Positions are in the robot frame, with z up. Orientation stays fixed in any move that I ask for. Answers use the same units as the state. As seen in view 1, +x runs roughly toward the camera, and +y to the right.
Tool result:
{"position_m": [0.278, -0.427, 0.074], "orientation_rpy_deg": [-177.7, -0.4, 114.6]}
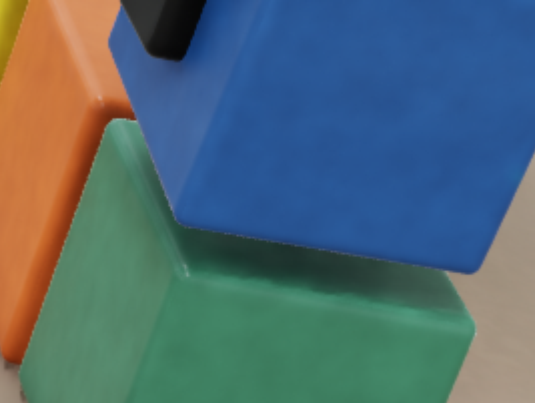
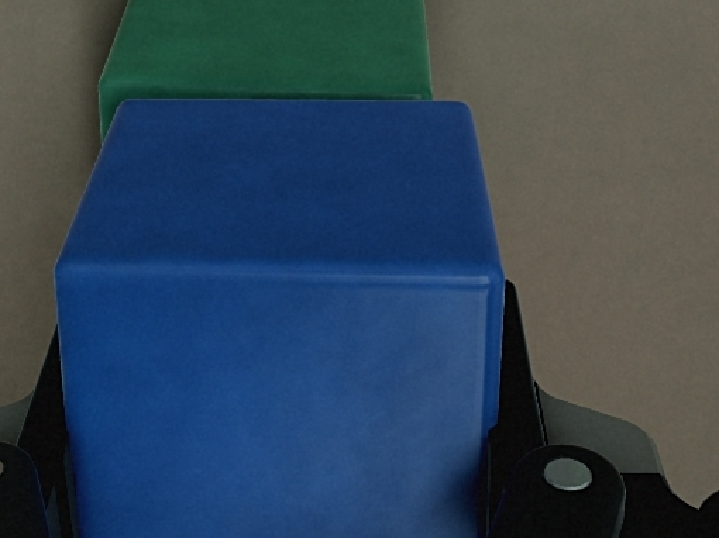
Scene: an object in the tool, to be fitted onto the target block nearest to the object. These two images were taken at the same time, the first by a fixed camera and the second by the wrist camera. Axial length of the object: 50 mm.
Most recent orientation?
[-177.7, -0.4, 114.6]

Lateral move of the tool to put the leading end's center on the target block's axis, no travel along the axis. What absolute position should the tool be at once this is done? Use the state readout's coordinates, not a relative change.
[0.273, -0.423, 0.074]
